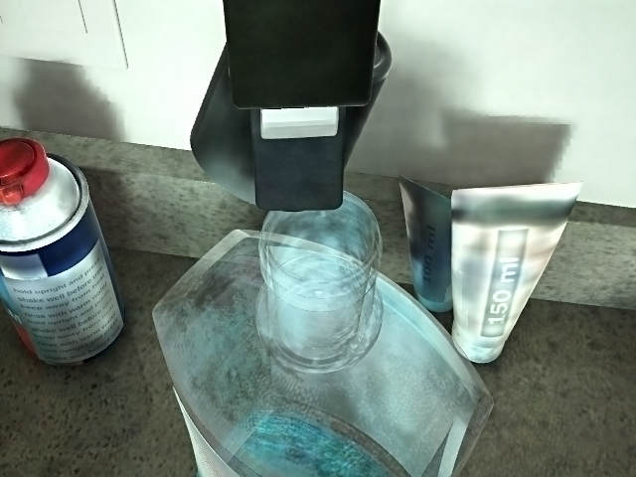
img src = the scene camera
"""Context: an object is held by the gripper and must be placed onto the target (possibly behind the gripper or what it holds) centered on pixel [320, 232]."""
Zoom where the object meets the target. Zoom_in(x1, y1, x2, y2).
zoom_in(60, 10, 450, 400)
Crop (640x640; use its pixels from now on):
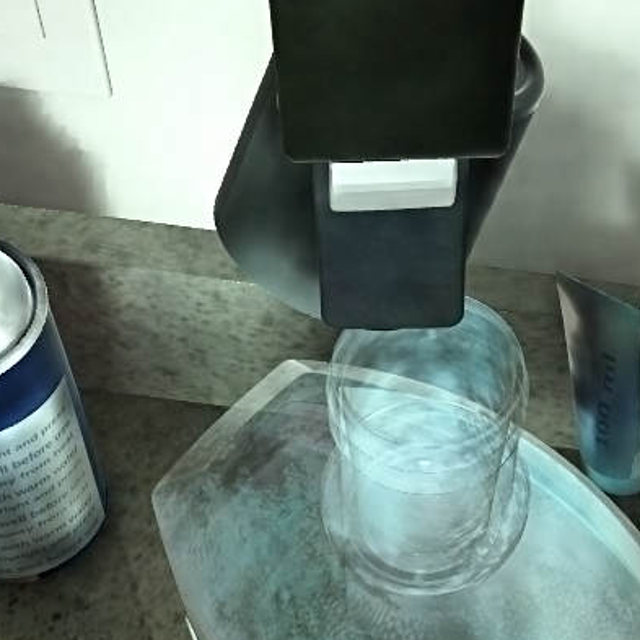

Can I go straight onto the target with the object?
No. Swing the object's rear end 22° left and 14° toward the camera, pivoting on its leading end. Shift the object 15 mm right and 7 mm toward the camera. Then guide it straight on.
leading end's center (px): [336, 247]
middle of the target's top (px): [426, 364]
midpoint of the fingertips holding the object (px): [393, 234]
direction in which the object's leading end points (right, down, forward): [-0.36, 0.73, 0.58]
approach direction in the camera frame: [0.00, 0.59, 0.81]
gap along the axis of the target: 23 mm
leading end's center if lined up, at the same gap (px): [427, 279]
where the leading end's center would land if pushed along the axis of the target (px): [341, 333]
